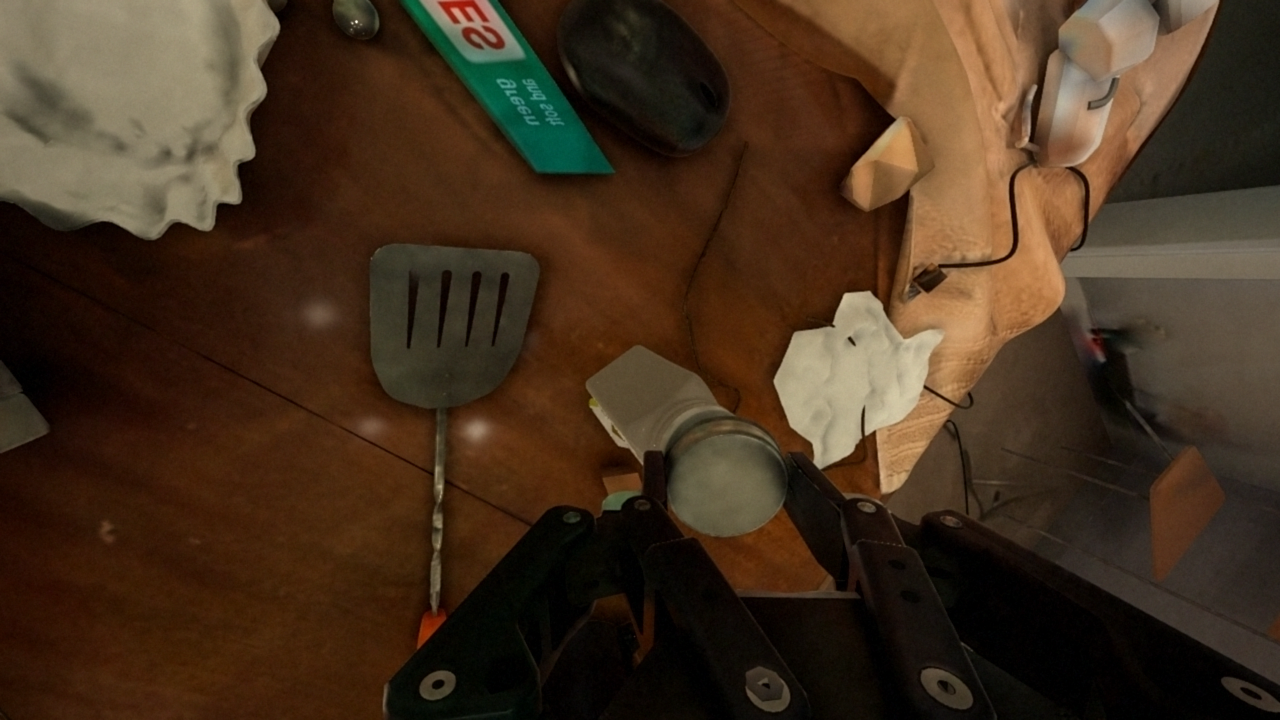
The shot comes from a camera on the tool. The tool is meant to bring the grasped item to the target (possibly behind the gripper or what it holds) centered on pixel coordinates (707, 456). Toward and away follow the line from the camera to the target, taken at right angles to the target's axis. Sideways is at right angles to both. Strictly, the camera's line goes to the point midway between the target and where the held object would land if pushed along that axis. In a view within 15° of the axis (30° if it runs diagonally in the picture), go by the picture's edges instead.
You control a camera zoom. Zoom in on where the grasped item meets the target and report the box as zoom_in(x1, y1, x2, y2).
zoom_in(600, 360, 820, 580)
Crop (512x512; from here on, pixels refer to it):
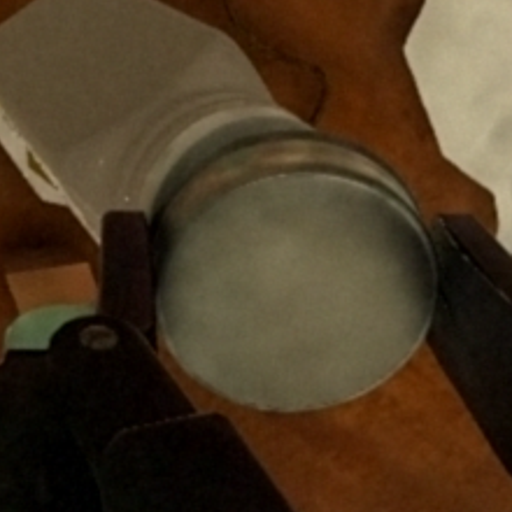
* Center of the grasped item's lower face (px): [284, 254]
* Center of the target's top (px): [251, 225]
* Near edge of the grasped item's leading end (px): [188, 164]
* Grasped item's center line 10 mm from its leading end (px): [295, 292]
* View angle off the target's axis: 37°
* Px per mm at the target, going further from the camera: 4.9
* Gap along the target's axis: 12 mm
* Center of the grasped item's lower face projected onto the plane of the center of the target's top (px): [249, 225]
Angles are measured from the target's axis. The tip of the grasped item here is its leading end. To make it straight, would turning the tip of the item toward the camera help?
Yes
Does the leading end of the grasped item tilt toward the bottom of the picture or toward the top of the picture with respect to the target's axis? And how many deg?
Up, 19°
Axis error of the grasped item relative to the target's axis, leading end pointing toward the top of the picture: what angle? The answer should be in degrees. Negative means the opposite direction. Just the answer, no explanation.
19
